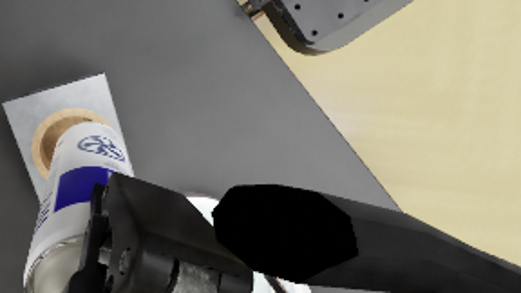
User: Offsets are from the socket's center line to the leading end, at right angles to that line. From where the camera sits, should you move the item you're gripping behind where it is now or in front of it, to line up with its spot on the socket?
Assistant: Behind
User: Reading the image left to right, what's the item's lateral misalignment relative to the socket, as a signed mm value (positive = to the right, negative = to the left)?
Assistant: +13.1 mm
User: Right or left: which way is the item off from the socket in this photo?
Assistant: It's off to the right.
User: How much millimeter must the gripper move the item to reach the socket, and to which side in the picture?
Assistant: 13.1 mm to the left
